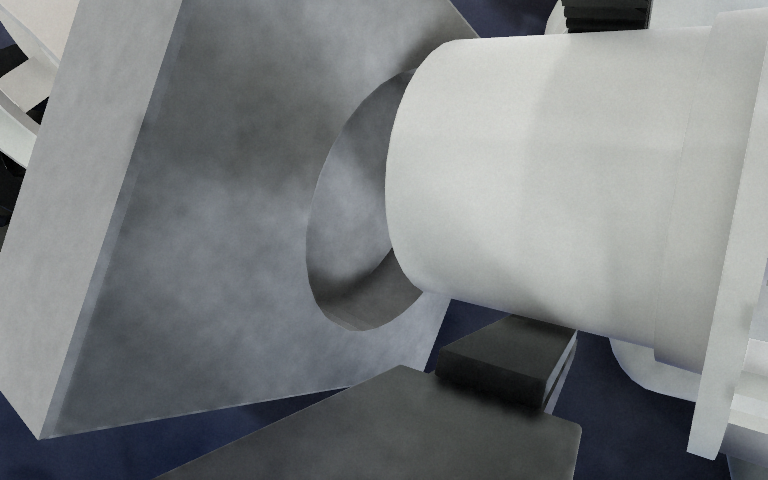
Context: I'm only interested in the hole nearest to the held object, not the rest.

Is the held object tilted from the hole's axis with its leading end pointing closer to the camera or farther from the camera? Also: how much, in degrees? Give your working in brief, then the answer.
If it were straight, the held object would be seen about 61° from end-on
It's seen about 63° from end-on
Its rear end leans 63 - 61 = 2° farther from the camera, so its leading end points closer to the camera
Answer: 2° closer
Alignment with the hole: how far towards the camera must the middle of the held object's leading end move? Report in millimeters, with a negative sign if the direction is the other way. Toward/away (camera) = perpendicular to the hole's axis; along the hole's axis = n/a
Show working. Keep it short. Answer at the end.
Leading end at [453, 171], hole at [404, 207]
Gap along the axis ≈ 6.7 mm
Pushed straight in, it lands at [427, 164]
Its miss has a component of 7.3 px farther from the camera
Scale that way ≈ 2.44 px/mm
Offset = 7.3 / 2.44 = 3.0 mm
Answer: 3.0
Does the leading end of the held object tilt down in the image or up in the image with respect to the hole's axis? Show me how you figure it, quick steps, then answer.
Leading end at [453, 171]
50 mm back along its center line: [735, 200]
If it were straight, that would be at [719, 251]
The difference has a component of 54.9 px up in the image
At about 6.46 px/mm, that's 54.9 / 6.46 = 8.5 mm
Its rear end leans asin(8.5 / 50) = 10° that way, so its leading end points down in the image
Answer: Down
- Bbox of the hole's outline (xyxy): [305, 68, 475, 331]
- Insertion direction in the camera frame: [-0.77, -0.32, 0.55]
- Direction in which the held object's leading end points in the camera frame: [-0.82, -0.16, 0.54]
